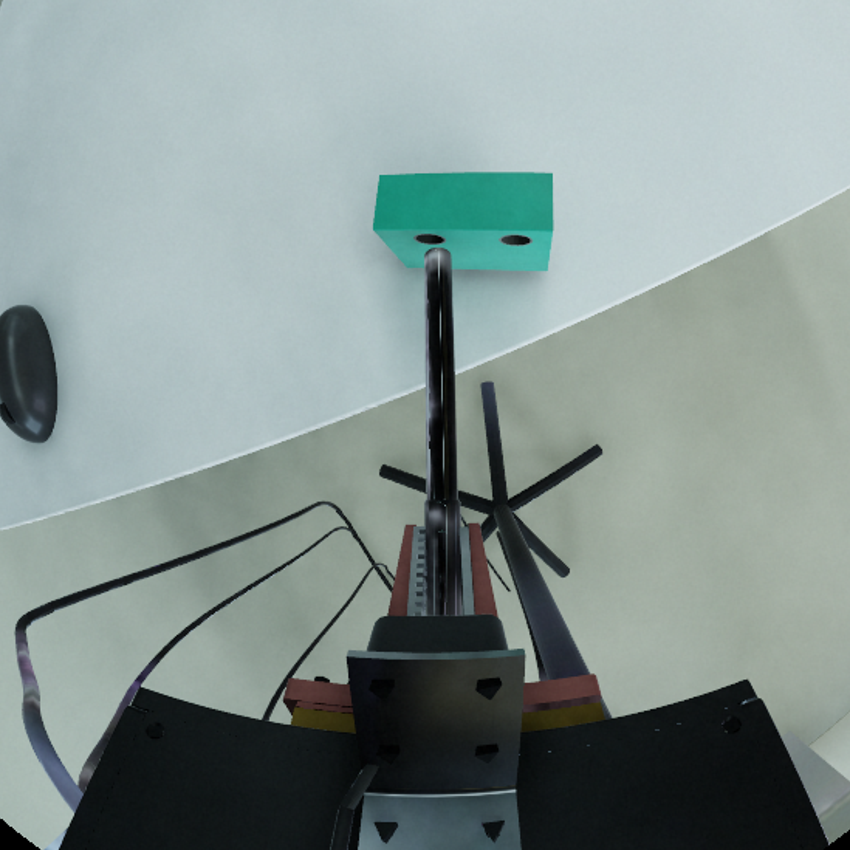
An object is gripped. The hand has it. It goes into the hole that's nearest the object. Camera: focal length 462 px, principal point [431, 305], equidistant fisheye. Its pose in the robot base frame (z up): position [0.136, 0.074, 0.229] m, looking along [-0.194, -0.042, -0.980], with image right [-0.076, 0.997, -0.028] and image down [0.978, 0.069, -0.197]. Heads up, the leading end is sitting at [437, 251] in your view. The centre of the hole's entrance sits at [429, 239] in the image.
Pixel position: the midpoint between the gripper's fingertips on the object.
[442, 544]

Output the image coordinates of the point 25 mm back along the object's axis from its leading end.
[438, 309]

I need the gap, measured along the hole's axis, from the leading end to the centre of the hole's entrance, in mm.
6

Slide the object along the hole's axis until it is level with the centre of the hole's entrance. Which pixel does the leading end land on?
[438, 237]

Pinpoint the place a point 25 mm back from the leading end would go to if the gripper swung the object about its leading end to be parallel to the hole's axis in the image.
[433, 312]

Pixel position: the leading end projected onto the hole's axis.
[428, 253]

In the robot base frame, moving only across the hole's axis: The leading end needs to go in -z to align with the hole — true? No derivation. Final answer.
yes

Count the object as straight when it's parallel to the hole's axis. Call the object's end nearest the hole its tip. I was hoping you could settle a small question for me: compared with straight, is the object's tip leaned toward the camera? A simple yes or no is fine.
No

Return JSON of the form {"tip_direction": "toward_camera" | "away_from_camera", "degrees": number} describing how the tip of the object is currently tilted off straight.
{"tip_direction": "away_from_camera", "degrees": 9}

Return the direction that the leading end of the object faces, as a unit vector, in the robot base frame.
[-0.98, -0.09, -0.16]

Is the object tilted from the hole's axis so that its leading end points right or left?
left

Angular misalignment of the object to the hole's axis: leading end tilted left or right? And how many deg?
5 degrees left

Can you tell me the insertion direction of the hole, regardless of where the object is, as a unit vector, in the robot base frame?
[-1.00, 0.00, 0.00]

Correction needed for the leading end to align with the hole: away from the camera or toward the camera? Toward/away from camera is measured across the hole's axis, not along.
away

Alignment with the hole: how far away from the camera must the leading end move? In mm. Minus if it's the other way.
4
